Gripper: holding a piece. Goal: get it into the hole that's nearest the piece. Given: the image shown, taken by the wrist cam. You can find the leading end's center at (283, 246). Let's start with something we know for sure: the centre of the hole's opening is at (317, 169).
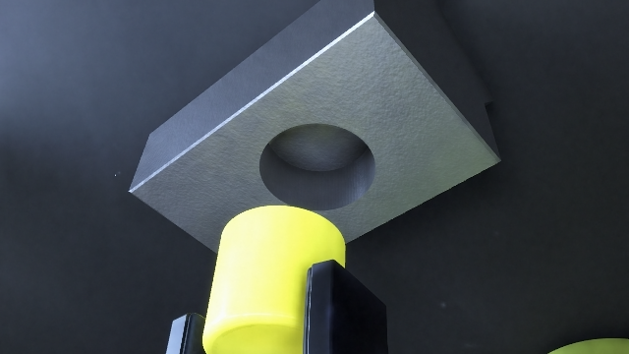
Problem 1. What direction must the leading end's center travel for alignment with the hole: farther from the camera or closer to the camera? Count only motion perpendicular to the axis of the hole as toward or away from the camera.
Closer

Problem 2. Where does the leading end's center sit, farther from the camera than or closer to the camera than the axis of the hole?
Farther

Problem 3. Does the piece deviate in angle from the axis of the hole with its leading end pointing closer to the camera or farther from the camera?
Closer
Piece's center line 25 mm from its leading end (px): (273, 337)
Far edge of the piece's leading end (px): (282, 281)
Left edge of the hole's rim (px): (259, 166)
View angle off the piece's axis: 53°
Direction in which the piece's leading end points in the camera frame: [0.05, -0.72, 0.69]
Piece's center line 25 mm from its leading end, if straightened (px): (275, 333)
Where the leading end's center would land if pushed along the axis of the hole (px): (289, 174)
